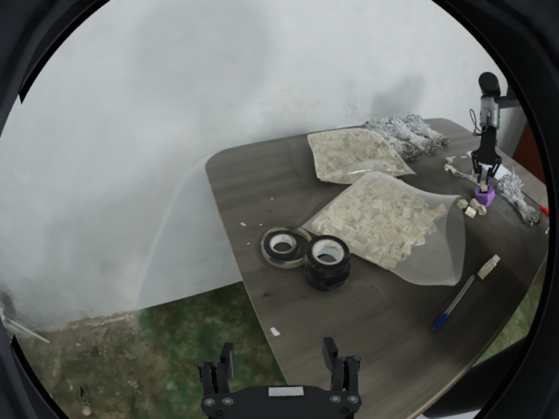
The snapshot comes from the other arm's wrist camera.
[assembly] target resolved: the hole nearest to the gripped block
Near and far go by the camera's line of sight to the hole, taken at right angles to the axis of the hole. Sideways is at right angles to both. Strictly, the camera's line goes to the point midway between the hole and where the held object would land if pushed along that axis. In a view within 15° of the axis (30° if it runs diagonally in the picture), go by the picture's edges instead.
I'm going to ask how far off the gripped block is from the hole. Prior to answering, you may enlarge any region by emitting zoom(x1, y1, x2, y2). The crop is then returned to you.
zoom(440, 140, 540, 240)
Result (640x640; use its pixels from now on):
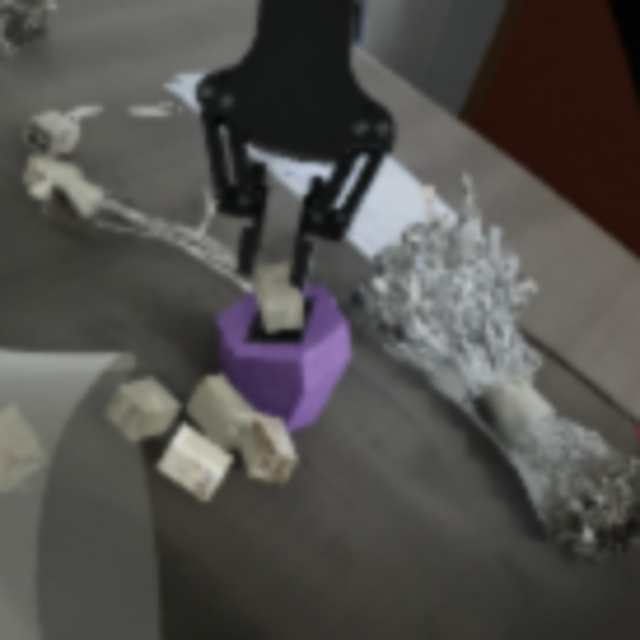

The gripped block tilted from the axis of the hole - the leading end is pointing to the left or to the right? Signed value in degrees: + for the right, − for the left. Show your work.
Leading end at (278, 308)
10 mm back along its center line: (278, 291)
If it were straight, that would be at (275, 287)
The difference has a component of 2.7 px to the right
At about 2.21 px/mm, that's 2.7 / 2.21 = 1.2 mm
Its tail end leans asin(1.2 / 10) = 7° that way, so its leading end points to the left
So: -7

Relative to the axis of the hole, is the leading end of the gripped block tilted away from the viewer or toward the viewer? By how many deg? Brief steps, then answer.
If it were straight, the gripped block would be seen about 57° from end-on
It's seen about 44° from end-on
Its tail end leans 57 - 44 = 13° toward the viewer, so its leading end points away from the viewer
So: Away, 13°

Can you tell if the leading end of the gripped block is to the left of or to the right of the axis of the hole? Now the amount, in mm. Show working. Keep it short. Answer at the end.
Leading end at (278, 308), hole at (280, 320)
Gap along the axis ≈ 5.6 mm
Pushed straight in, it lands at (280, 319)
Its miss has a component of 0.4 px to the right
Scale that way ≈ 2.18 px/mm
Offset = 0.4 / 2.18 = 0.2 mm
So: Right, 0.2 mm

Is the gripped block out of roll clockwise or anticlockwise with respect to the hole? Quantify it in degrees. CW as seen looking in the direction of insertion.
Can't tell exactly from this view: probably between 3° anticlockwise and 38° anticlockwise. A closer look or another angle would help.
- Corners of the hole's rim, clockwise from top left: (264, 300), (310, 301), (297, 341), (249, 339)
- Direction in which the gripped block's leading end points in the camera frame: [0.55, 0.63, 0.55]
